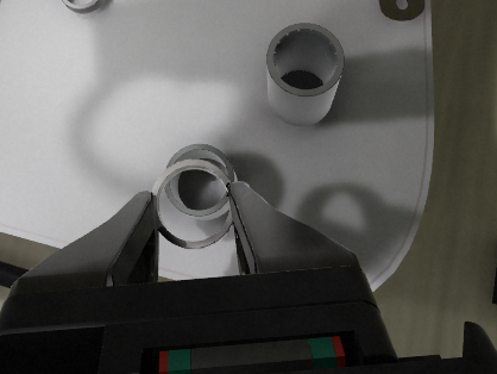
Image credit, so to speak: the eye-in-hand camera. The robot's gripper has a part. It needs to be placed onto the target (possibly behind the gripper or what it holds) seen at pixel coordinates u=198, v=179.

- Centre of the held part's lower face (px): [194, 205]
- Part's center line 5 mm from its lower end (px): [193, 203]
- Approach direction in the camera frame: [0.11, 0.34, 0.94]

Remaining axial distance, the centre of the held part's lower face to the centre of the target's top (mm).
Hard to tell when looking along the axis: probably 17 to 43 mm. A look from the side would settle it.
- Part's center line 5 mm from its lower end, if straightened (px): [192, 203]
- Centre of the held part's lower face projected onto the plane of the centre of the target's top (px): [205, 212]

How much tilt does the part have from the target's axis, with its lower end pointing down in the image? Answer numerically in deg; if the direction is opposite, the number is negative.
0

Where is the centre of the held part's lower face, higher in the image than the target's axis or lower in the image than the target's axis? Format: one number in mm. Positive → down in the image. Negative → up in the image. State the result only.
11.8

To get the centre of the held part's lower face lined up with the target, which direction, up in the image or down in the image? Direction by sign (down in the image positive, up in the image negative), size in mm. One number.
-11.8
